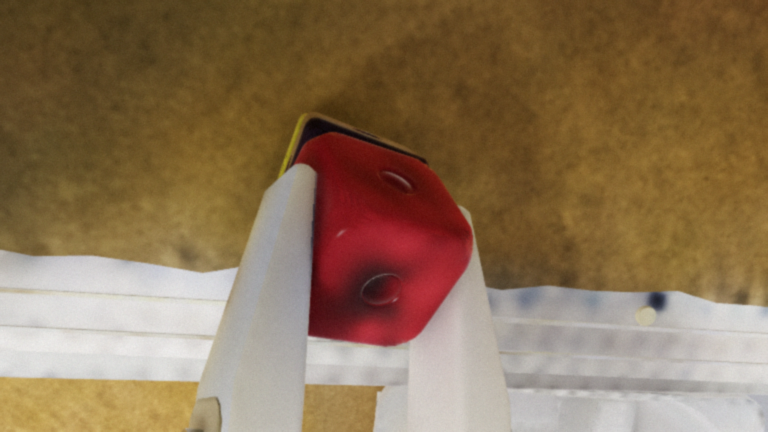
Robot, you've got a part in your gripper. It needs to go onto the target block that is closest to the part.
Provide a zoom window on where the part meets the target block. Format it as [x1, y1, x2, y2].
[250, 70, 540, 360]
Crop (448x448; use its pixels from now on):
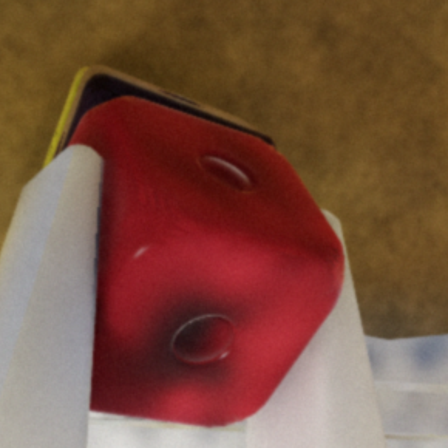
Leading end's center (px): (146, 197)
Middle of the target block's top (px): (153, 204)
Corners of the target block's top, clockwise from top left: (93, 75), (280, 146), (209, 325), (25, 263)
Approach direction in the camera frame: [-0.13, -0.21, 0.97]
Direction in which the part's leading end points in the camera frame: [-0.28, -0.59, 0.75]

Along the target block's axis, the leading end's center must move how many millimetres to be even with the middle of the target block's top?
Hard to tell from nearly end-on: roughly 9 to 26 mm. A side view would settle it.
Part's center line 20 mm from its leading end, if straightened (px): (156, 223)
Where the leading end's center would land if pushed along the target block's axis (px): (142, 184)

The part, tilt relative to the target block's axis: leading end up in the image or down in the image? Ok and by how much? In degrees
25° up

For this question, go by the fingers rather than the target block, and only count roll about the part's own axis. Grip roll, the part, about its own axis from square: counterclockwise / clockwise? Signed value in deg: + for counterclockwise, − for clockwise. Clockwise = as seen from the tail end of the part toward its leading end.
-2

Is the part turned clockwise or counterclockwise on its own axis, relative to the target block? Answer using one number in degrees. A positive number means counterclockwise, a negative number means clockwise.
-2

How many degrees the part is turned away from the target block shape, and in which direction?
2° clockwise

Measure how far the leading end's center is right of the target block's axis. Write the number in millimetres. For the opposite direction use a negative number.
-1.9

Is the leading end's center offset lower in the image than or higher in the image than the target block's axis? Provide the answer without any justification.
Higher

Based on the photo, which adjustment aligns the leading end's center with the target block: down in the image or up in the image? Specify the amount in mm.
3.6 mm down
